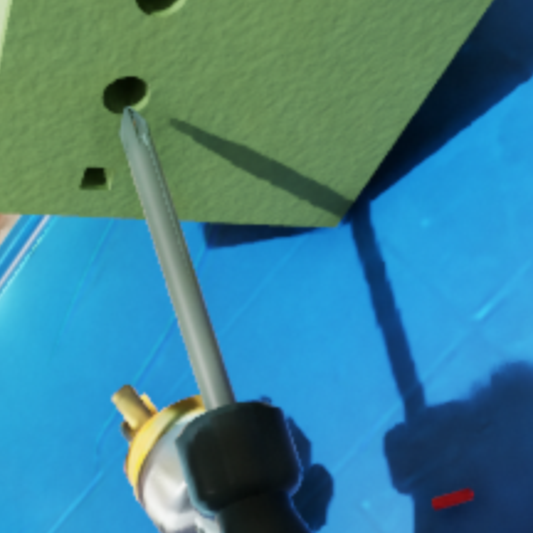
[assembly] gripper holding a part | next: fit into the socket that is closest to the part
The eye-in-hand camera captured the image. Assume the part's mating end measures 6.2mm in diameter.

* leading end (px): (127, 108)
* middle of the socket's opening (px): (126, 95)
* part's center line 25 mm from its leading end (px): (161, 217)
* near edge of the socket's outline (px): (121, 77)
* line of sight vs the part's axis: 54°
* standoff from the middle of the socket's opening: 2.7 mm
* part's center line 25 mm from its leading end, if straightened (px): (156, 210)
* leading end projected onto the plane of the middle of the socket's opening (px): (124, 97)
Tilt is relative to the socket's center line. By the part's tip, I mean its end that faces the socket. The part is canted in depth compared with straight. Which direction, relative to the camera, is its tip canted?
Toward the camera
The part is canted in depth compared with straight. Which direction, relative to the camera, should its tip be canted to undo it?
Away from the camera
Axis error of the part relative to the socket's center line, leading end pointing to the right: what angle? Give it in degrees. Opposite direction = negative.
-1
